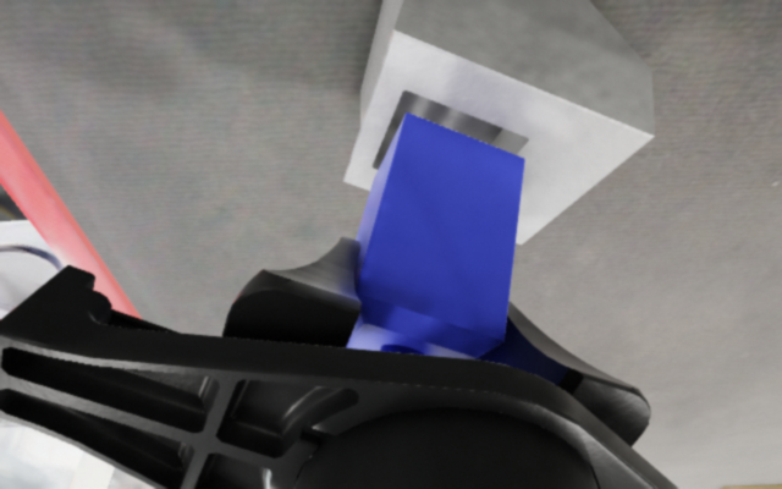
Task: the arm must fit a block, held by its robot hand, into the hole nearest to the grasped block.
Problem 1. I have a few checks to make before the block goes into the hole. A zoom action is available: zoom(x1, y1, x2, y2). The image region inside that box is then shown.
zoom(210, 10, 660, 460)
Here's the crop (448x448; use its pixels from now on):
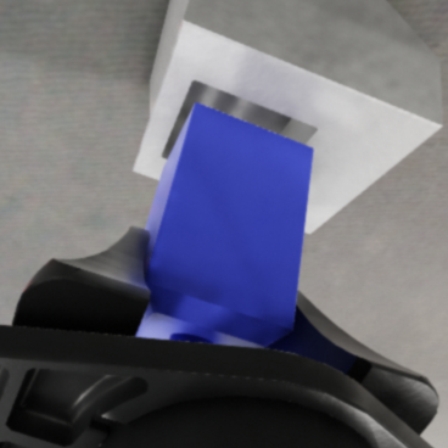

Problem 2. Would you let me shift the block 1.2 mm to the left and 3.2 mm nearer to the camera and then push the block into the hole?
Yes. It's already straight, so go ahead.

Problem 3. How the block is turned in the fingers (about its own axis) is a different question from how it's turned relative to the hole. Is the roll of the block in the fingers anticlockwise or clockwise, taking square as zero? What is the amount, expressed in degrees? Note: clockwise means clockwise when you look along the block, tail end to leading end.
1 deg clockwise

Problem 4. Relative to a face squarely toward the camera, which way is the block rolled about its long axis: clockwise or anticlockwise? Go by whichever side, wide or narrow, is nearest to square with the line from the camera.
Clockwise

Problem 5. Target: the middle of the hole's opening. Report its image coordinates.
(232, 144)

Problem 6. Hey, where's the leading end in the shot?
(232, 156)

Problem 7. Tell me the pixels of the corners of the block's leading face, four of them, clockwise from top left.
(197, 98), (313, 144), (259, 201), (164, 166)

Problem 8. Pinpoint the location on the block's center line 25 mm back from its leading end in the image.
(221, 210)

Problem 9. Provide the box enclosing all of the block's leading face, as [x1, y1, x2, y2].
[164, 98, 313, 201]

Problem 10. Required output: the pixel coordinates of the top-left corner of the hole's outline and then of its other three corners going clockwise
(192, 79), (319, 128), (262, 194), (160, 157)

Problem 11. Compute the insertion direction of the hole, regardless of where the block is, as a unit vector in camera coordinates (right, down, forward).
[0.22, -0.85, 0.47]

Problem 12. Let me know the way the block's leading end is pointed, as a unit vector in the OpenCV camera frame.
[0.22, -0.86, 0.46]

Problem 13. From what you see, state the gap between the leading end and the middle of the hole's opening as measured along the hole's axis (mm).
3.5

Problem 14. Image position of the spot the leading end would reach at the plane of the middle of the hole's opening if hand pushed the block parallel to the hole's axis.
(234, 149)

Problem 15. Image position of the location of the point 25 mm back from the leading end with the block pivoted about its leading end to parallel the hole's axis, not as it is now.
(220, 209)

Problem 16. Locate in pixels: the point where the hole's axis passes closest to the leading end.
(230, 151)

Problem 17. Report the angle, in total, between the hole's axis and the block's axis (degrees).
1
